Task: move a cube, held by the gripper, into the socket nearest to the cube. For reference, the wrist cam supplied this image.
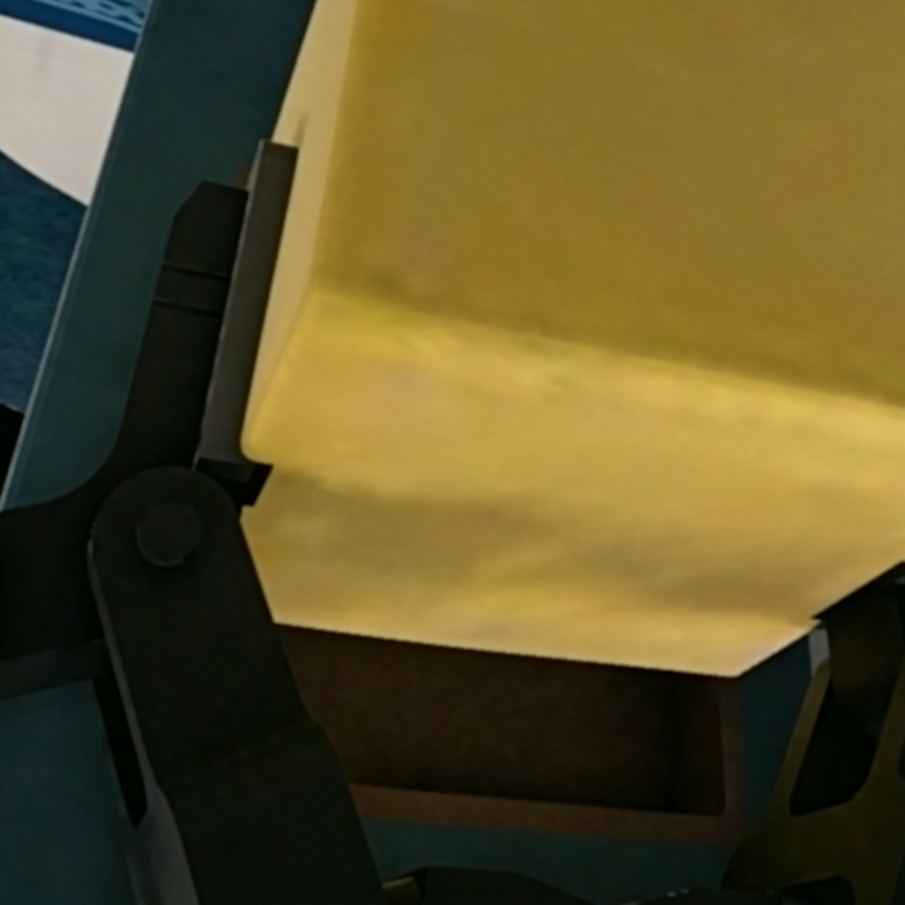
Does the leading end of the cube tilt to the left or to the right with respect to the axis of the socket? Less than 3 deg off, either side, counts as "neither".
right
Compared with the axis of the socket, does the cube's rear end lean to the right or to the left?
left
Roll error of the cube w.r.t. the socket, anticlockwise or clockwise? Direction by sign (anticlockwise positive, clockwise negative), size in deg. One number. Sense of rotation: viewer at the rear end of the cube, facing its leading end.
0
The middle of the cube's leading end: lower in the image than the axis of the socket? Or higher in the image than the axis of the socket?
higher
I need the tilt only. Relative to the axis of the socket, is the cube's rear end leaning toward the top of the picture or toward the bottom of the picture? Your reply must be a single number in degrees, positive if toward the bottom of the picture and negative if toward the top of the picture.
-6
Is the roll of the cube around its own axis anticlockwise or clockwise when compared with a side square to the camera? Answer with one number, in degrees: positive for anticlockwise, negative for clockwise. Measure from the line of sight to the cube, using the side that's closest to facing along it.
28
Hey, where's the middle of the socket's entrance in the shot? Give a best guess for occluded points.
[476, 486]
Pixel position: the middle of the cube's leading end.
[483, 391]
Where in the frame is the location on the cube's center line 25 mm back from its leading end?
[545, 298]
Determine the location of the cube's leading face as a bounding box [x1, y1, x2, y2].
[179, 144, 736, 685]
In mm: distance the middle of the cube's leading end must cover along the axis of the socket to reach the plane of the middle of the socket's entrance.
7.1 mm
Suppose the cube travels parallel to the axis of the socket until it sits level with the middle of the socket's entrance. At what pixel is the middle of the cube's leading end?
[463, 409]
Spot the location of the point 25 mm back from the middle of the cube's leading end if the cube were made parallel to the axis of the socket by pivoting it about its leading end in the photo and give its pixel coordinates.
[562, 318]
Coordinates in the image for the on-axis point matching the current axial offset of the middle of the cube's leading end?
[497, 470]
